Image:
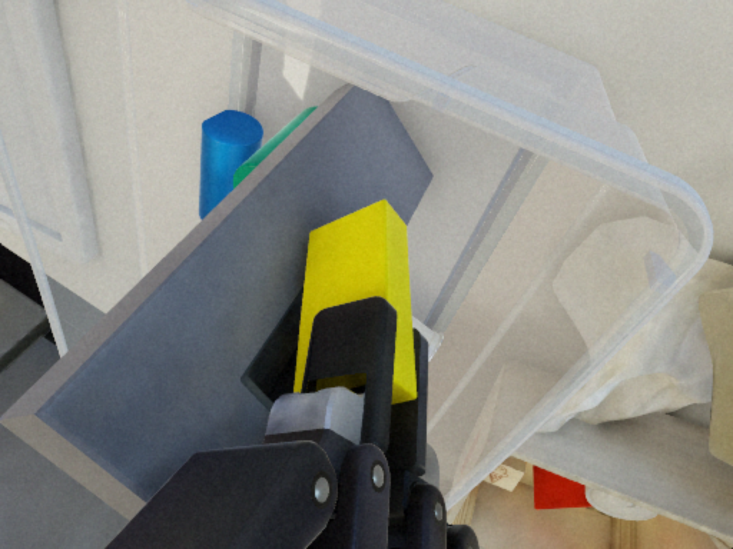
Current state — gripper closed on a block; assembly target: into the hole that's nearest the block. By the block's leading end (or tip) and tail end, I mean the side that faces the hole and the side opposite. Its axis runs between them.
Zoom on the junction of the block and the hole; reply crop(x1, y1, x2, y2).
crop(110, 190, 450, 530)
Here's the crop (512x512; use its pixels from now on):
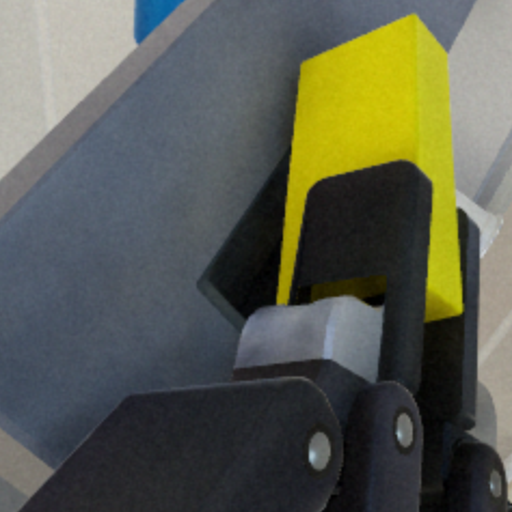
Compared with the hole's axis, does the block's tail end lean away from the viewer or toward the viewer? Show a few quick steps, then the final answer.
If it were straight, the block would be seen about 46° from end-on
It's seen about 58° from end-on
Its tail end leans 58 - 46 = 12° away from the viewer, so its leading end points toward the viewer
So: away
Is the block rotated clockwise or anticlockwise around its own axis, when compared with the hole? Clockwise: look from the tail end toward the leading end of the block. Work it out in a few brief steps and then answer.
Across its leading end, its midline runs from [298, 336] to [318, 79]
Matched to the hole, that would run from [263, 306] to [343, 109]
So it's rolled about 19° anticlockwise
So: anticlockwise
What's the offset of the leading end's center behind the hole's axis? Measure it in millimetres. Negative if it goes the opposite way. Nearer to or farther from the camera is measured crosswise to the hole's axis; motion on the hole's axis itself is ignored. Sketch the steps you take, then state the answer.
Leading end at [309, 193], hole at [311, 191]
Gap along the axis ≈ 6.1 mm
Pushed straight in, it lands at [288, 198]
Its miss has a component of 24.2 px toward the viewer
Scale that way ≈ 3.44 px/mm
Offset = 24.2 / 3.44 = 7.0 mm
So: -7.0
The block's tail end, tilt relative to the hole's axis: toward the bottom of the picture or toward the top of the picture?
up
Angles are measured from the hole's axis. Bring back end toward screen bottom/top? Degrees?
Toward screen bottom, 4°
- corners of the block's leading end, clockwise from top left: [298, 60], [337, 98], [322, 350], [272, 321]
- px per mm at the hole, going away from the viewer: 3.3
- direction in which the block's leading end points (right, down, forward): [-0.85, 0.32, 0.42]
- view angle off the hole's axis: 46°
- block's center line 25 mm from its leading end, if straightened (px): [408, 168]
